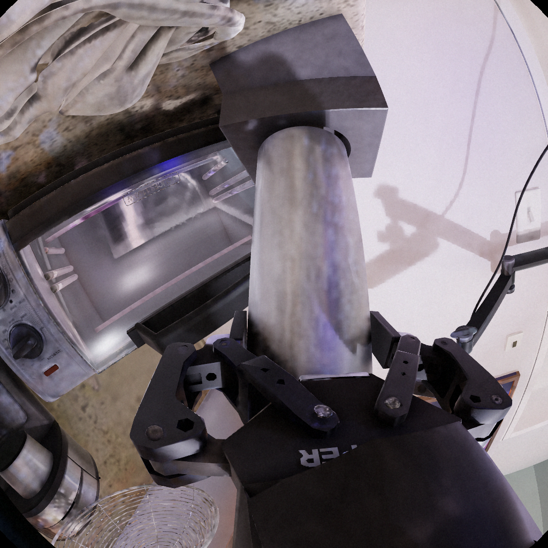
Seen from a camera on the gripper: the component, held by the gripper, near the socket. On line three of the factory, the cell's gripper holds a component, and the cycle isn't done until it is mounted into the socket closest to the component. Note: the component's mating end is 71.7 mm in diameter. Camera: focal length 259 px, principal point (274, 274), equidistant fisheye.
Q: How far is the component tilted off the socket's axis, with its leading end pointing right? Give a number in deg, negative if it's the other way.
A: +1
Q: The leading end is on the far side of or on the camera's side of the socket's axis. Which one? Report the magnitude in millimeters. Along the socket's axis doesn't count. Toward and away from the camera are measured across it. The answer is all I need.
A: camera's side, 8 mm
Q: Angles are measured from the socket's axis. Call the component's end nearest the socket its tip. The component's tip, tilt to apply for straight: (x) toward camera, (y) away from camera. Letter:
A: x
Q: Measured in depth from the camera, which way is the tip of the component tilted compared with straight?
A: Away from the camera
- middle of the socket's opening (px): (307, 153)
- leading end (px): (302, 156)
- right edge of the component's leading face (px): (346, 154)
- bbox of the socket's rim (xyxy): [263, 125, 350, 174]
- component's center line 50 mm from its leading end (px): (305, 210)
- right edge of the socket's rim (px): (350, 151)
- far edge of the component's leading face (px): (304, 180)
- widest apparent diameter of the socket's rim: 87 px
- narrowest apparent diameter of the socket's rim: 49 px
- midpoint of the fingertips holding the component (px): (303, 318)
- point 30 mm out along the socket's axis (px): (310, 183)
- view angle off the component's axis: 50°
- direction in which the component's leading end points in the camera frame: [0.00, -0.97, 0.24]
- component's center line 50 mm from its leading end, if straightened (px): (306, 213)
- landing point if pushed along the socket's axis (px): (301, 148)
